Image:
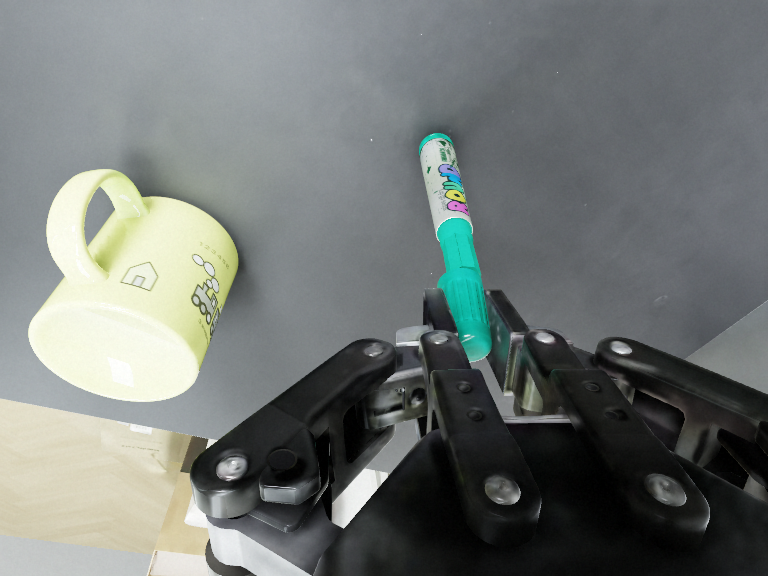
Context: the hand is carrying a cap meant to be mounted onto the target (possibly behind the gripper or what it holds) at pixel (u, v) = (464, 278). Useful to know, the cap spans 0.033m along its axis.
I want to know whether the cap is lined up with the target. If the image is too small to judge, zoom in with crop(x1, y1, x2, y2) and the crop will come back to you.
crop(400, 250, 560, 410)
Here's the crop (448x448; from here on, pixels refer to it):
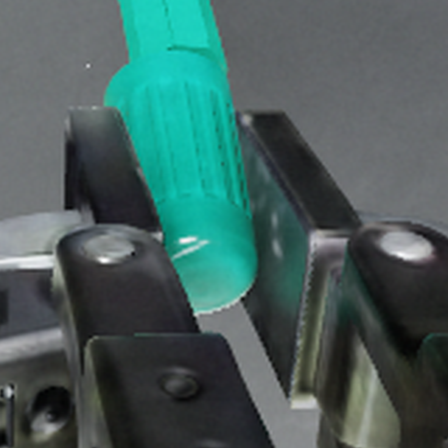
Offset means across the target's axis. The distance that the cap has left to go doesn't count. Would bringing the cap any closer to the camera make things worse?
Yes
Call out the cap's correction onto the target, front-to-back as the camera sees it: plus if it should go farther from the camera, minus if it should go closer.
+1.6 mm
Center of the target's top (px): [181, 79]
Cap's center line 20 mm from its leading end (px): [183, 204]
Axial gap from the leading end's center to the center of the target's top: 4.5 mm
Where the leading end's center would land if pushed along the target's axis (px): [161, 75]
